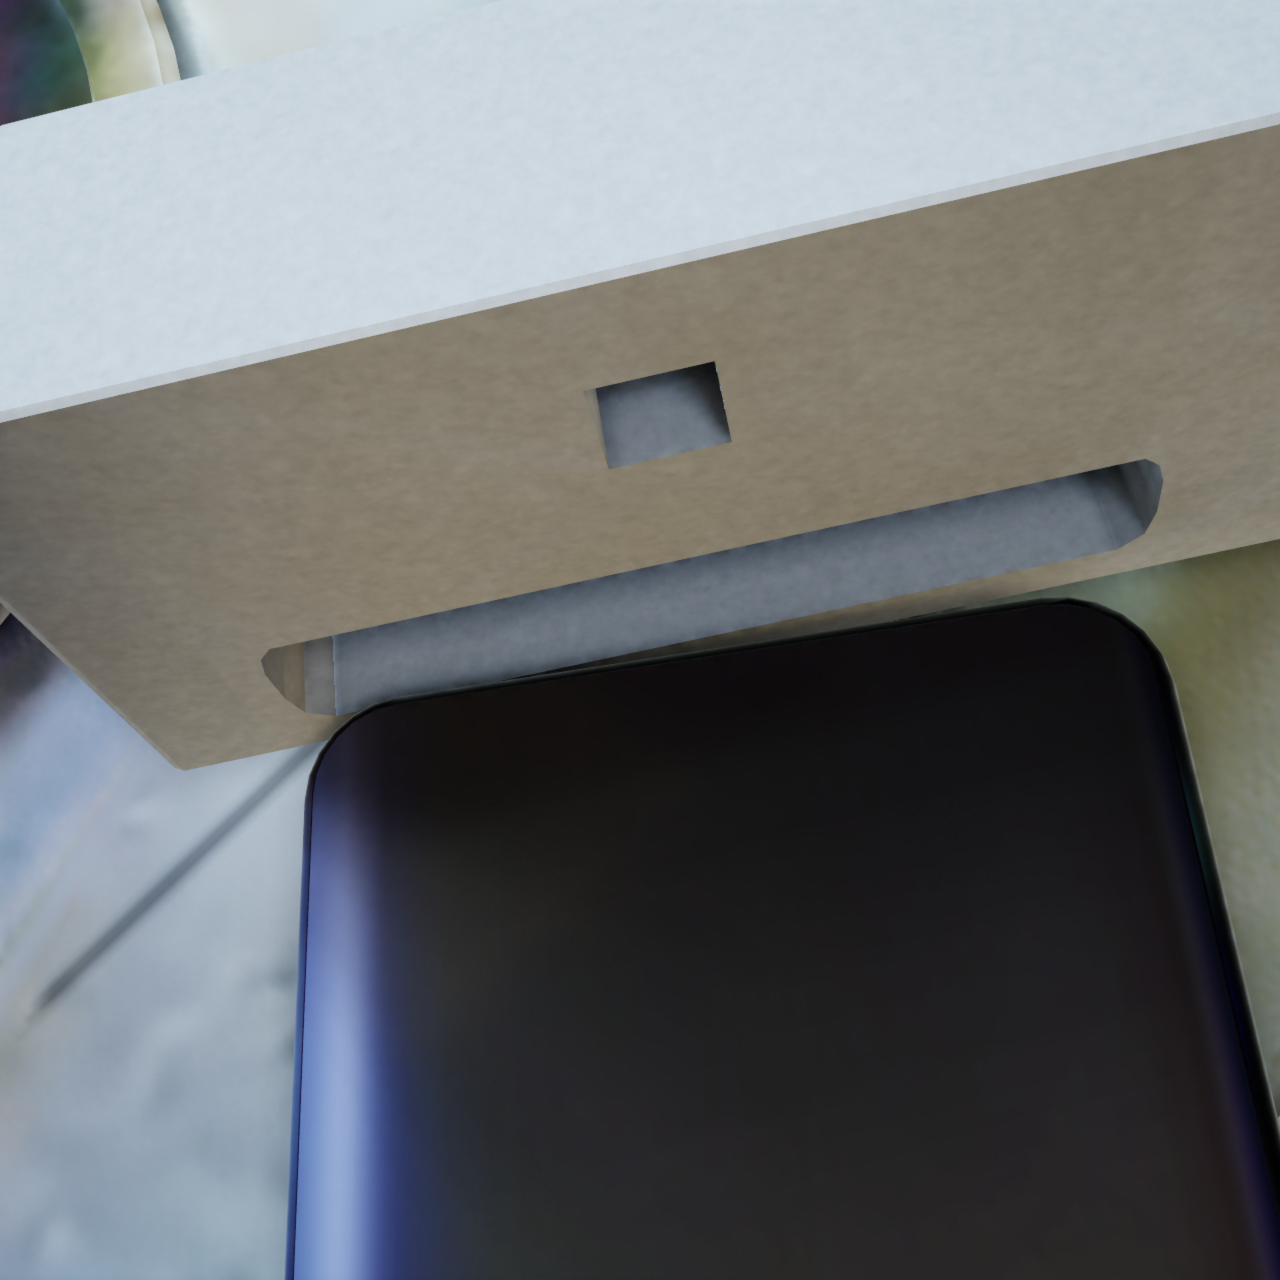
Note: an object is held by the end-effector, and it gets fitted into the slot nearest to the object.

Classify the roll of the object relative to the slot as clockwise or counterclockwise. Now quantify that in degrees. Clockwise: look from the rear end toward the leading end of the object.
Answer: 3° counterclockwise

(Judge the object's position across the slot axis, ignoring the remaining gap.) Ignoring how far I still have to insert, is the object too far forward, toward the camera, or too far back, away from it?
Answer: It's too far back.

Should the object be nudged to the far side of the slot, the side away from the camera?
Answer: No

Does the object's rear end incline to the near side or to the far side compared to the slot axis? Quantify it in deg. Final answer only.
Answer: 4° to the far side

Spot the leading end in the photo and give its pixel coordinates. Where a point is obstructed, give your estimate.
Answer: x=714, y=661

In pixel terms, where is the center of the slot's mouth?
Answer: x=707, y=597

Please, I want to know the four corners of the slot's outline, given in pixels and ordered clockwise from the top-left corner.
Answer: x=249, y=653, x=1169, y=453, x=1150, y=542, x=306, y=722

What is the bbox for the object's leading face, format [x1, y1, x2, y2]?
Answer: [353, 587, 1101, 725]

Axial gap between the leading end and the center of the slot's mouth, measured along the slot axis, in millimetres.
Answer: 3.0 mm

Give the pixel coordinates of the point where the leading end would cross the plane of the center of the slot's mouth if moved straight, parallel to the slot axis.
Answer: x=708, y=627

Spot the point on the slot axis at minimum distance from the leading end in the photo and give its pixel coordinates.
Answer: x=714, y=631
